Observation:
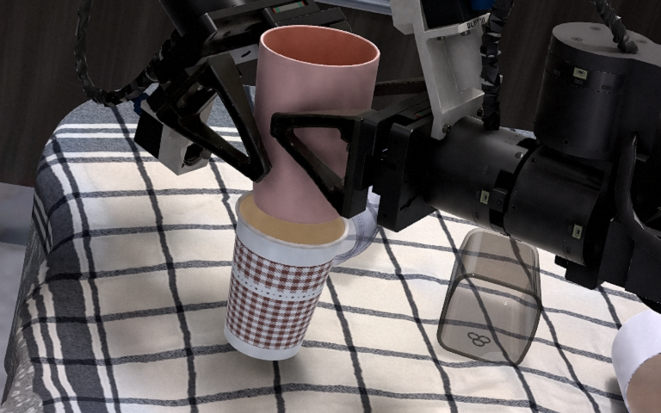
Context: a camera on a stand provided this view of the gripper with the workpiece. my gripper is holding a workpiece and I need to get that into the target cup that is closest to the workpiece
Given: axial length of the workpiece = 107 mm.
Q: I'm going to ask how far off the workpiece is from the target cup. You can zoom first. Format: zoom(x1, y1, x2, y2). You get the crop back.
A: zoom(150, 10, 450, 310)
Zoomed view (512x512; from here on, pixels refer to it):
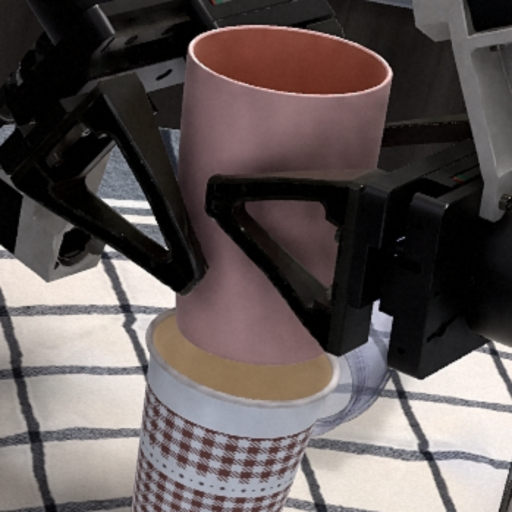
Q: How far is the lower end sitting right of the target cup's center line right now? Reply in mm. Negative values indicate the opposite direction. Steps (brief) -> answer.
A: Lower end at [254, 333], target cup at [243, 351]
Gap along the axis ≈ 7.5 mm
Pushed straight in, it lands at [250, 350]
Its miss has a component of 5.9 px right
Scale that way ≈ 2.71 px/mm
Offset = 5.9 / 2.71 = 2.2 mm
Answer: 2.2
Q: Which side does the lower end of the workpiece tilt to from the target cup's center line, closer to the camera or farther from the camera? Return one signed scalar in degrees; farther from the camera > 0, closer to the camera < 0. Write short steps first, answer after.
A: If it were straight, the workpiece would be seen about 63° from end-on
It's seen about 66° from end-on
Its upper end leans 66 - 63 = 3° farther from the camera, so its lower end points closer to the camera
Answer: -3
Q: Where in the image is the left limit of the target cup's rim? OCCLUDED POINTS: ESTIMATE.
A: [153, 328]
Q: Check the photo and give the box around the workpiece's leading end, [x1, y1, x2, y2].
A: [175, 299, 332, 368]
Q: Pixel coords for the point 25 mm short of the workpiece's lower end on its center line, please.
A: [262, 271]
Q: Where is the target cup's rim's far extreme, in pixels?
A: [254, 310]
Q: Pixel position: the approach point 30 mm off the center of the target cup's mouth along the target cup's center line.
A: [261, 280]
